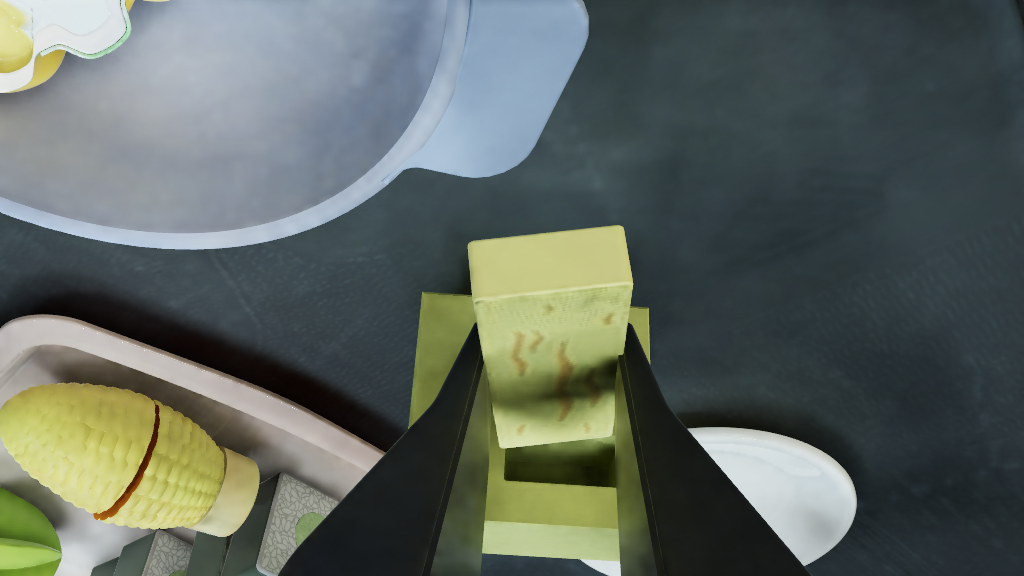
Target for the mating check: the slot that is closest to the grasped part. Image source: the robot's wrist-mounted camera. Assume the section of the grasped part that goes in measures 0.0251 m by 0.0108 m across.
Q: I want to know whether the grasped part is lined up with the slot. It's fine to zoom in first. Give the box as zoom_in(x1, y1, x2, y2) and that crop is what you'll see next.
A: zoom_in(330, 116, 790, 576)
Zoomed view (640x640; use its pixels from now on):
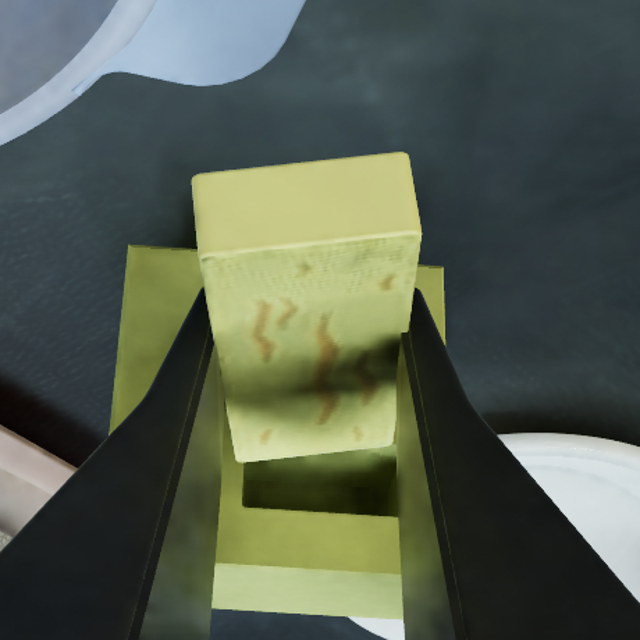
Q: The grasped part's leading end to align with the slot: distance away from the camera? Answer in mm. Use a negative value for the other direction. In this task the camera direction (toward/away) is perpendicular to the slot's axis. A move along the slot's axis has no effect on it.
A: -4
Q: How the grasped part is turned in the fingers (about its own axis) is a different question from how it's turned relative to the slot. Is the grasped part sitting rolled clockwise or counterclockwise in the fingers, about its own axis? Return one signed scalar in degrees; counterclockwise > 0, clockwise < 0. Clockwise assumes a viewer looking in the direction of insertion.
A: 8
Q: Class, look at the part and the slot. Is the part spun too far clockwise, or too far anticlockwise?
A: anticlockwise
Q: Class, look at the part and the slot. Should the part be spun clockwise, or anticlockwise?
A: clockwise
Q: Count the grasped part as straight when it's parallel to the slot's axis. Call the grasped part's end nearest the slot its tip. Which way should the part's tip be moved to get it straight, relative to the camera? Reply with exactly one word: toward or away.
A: toward
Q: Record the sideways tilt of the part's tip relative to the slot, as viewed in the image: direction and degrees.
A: Right, 5°
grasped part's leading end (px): (310, 423)
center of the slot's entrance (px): (325, 475)
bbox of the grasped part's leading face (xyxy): [230, 383, 393, 464]
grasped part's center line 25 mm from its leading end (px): (309, 366)
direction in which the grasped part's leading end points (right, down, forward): [0.04, 0.45, 0.89]
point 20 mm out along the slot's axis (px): (339, 428)
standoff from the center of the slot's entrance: 9 mm
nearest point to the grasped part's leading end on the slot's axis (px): (331, 454)
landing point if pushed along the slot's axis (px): (305, 444)
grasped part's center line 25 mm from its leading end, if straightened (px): (328, 355)
